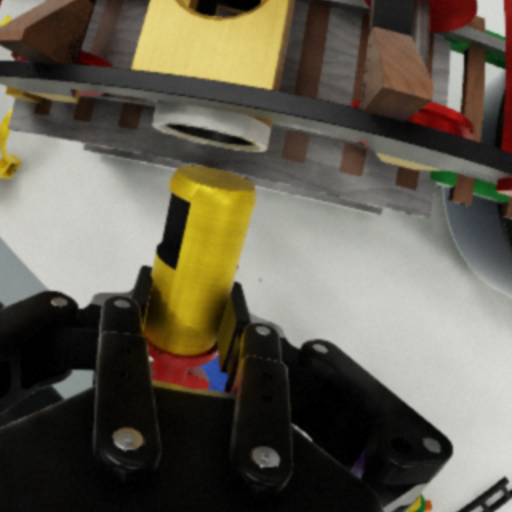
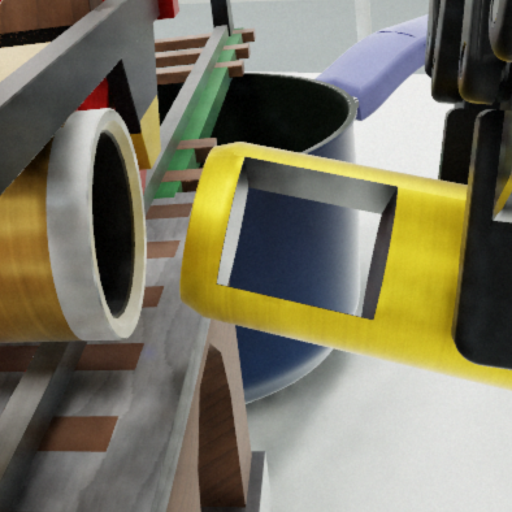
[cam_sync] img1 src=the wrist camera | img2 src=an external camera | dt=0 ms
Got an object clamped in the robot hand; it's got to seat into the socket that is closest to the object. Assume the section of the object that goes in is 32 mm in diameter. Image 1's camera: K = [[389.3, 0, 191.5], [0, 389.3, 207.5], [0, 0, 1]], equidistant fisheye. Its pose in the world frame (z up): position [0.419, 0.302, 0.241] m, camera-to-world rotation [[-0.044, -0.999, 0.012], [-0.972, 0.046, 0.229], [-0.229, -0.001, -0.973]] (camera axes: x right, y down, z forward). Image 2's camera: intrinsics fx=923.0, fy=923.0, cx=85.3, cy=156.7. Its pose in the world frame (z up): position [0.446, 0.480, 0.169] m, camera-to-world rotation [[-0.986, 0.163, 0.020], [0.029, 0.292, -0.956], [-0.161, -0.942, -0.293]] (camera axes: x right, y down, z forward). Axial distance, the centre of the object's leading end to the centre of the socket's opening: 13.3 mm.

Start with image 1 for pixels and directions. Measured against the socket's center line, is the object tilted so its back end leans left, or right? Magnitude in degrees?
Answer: 1° left
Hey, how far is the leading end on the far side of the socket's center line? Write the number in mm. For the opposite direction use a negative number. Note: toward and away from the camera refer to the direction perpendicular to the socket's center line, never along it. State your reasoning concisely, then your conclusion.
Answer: Image 1: leading end at [216, 177], socket at [209, 136]
Image 2: leading end at [198, 223], socket at [118, 221]
Let g be the gap along the axis, d the offset away from image 1's camera, and s the offset to the right in image 1
s ≈ 5.5 mm
In image 1 it looks 13.4 mm out along the axis: 0.99 g + 0.12 d = 13.4
In image 2 it looks 1.1 mm across the axis (down is positive): 0.98 d - 0.19 s = 1.1
Solving: g = 13.3 mm, d = 2.2 mm
Answer: 2.2
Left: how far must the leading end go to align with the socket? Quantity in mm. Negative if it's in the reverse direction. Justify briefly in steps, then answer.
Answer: Leading end at [216, 177], socket at [209, 136]
Gap along the axis ≈ 13.3 mm
Pushed straight in, it lands at [224, 141]
Its miss has a component of 15.7 px right
Scale that way ≈ 2.85 px/mm
Offset = 15.7 / 2.85 = 5.5 mm
Answer: 5.5
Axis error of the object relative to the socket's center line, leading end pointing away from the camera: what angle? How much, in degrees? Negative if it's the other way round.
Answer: -15
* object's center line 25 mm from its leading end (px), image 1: [201, 241]
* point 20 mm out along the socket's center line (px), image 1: [196, 192]
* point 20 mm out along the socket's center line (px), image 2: [231, 216]
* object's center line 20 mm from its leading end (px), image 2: [310, 248]
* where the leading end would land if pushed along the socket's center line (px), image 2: [126, 227]
